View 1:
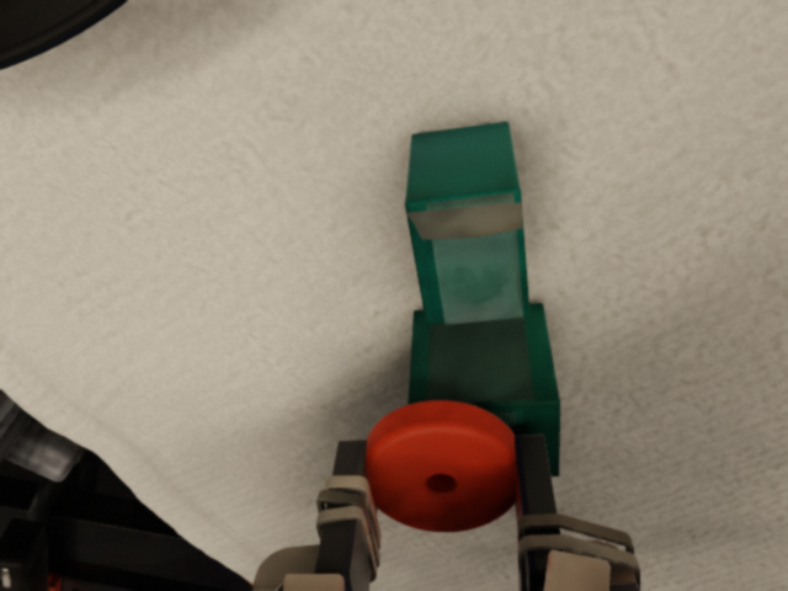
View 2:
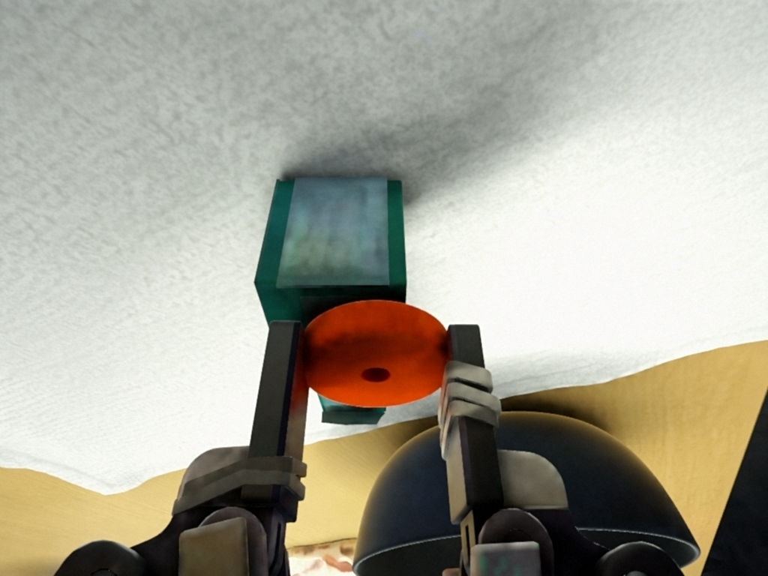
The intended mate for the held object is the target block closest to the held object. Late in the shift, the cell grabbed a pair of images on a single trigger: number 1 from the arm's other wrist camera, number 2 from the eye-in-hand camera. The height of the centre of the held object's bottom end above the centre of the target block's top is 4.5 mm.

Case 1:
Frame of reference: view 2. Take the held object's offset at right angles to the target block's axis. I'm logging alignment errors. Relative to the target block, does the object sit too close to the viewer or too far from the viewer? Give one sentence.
It sits too far from the viewer.

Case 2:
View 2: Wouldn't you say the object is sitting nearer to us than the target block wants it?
No
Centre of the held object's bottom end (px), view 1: (442, 453)
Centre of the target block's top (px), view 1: (485, 447)
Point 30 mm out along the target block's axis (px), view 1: (491, 557)
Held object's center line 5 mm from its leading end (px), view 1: (441, 469)
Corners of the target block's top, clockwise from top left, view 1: (407, 411), (559, 405), (558, 481), (418, 485)
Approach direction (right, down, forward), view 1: [0.06, -0.59, 0.81]
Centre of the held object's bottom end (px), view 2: (375, 342)
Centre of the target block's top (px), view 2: (334, 319)
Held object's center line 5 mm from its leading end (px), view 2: (375, 359)
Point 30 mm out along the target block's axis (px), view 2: (326, 436)
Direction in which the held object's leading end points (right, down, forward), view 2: [-0.02, -0.77, 0.64]
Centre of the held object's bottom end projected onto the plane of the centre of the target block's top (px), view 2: (375, 327)
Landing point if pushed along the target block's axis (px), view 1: (442, 438)
